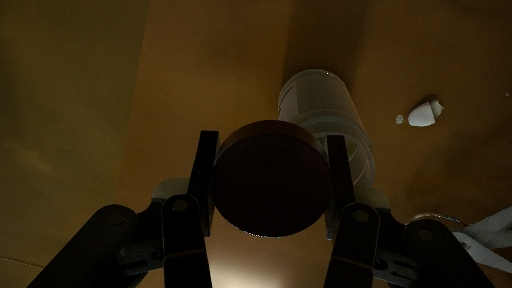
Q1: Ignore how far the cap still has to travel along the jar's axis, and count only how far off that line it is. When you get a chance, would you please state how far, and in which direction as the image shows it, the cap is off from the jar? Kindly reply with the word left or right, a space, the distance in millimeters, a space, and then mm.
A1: left 22.0 mm
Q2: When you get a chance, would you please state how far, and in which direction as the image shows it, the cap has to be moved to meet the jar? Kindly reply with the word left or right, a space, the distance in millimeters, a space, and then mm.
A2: right 22.0 mm
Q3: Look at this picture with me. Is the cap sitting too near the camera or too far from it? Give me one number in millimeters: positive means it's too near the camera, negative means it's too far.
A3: +8.8 mm
